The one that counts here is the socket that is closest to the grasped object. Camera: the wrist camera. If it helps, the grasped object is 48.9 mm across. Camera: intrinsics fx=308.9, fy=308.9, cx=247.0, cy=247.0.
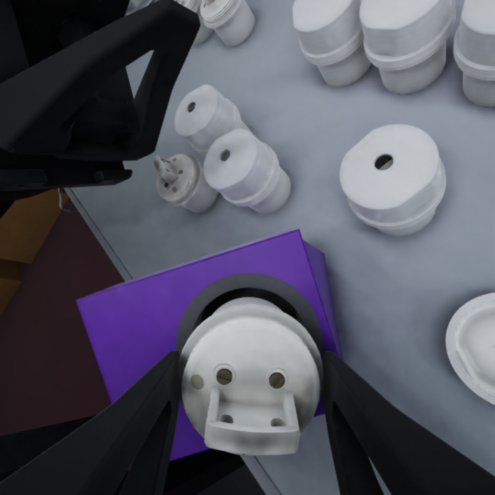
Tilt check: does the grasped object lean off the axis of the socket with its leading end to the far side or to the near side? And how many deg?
near side, 1°
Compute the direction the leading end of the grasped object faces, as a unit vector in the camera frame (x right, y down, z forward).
[-0.01, -0.07, 1.00]
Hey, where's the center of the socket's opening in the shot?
(249, 346)
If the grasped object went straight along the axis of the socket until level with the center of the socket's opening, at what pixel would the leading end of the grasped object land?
(248, 340)
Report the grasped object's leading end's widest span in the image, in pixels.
92 px
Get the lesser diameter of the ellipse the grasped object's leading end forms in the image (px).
89 px
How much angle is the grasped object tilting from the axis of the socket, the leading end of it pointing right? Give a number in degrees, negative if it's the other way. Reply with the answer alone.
-1
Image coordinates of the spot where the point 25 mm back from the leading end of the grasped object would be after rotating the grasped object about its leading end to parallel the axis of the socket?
(248, 366)
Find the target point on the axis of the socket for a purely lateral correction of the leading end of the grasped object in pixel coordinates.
(249, 347)
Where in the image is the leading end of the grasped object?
(248, 341)
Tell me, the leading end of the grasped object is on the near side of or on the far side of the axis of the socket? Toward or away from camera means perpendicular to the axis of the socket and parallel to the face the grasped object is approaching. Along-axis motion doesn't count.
near side
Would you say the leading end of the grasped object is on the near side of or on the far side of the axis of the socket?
near side
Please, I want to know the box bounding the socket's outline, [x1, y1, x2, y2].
[190, 288, 308, 403]
